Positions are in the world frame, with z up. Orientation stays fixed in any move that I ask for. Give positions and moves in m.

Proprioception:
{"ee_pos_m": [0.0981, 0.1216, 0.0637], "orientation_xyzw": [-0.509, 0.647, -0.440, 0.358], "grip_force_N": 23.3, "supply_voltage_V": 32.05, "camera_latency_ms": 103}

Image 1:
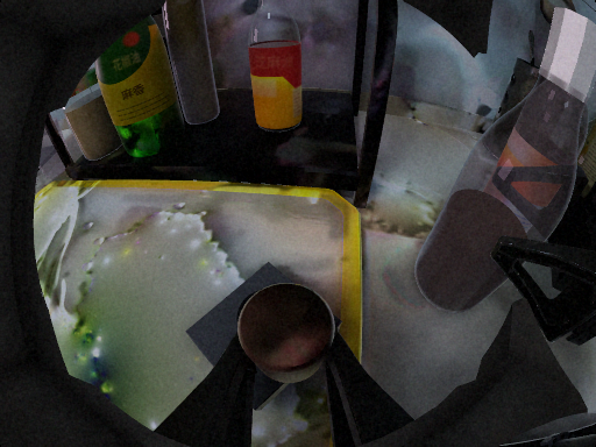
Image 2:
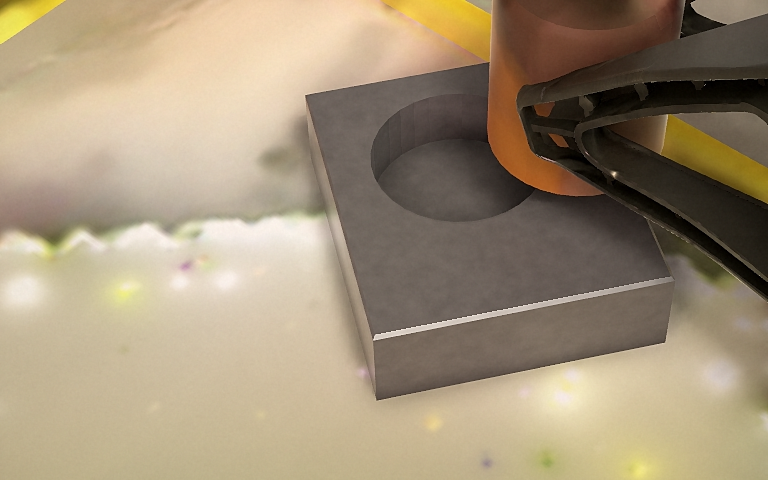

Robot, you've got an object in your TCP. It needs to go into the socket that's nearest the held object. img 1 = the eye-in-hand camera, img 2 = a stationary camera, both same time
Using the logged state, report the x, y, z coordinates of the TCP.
[0.0981, 0.1216, 0.0637]
